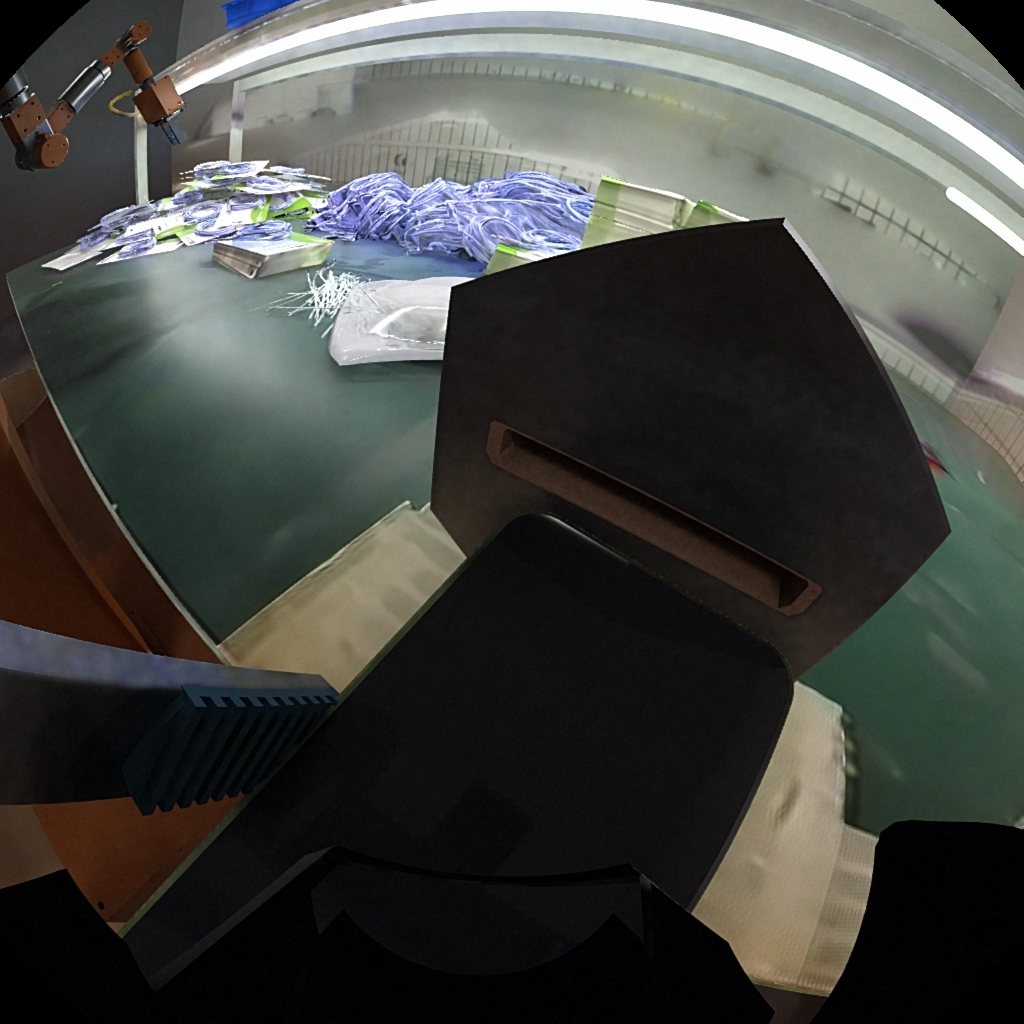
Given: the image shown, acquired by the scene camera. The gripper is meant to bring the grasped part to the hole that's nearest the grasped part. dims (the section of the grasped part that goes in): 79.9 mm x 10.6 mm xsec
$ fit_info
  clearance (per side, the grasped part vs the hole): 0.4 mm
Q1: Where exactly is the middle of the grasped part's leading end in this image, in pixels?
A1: [662, 588]
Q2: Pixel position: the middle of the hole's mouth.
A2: [651, 520]
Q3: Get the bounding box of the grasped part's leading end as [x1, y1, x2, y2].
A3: [543, 509, 781, 660]
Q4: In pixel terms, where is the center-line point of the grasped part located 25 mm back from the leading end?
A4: [611, 673]
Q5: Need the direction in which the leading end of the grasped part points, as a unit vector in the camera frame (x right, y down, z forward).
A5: [0.59, -0.63, 0.52]
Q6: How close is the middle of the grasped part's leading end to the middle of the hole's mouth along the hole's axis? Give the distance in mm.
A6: 5.8 mm
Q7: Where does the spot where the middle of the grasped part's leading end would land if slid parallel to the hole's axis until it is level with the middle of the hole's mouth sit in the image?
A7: [668, 572]
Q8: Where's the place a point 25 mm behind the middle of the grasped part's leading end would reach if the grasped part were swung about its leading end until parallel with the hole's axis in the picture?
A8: [629, 670]
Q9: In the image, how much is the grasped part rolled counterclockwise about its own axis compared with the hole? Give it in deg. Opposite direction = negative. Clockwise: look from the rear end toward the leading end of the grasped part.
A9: 1
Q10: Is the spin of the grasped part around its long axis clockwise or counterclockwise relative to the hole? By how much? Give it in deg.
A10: 1 deg counterclockwise
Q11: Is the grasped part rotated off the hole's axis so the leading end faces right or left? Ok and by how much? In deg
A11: 7 deg right
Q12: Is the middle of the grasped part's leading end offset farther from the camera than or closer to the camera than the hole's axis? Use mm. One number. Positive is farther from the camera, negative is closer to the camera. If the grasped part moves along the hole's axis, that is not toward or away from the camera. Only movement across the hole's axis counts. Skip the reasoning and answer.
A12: 13.0
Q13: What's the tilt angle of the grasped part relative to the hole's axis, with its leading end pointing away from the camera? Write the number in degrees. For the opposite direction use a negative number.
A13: -10
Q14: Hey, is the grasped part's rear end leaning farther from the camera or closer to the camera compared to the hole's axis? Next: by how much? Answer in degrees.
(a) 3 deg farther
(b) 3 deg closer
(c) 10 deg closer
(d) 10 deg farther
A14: d
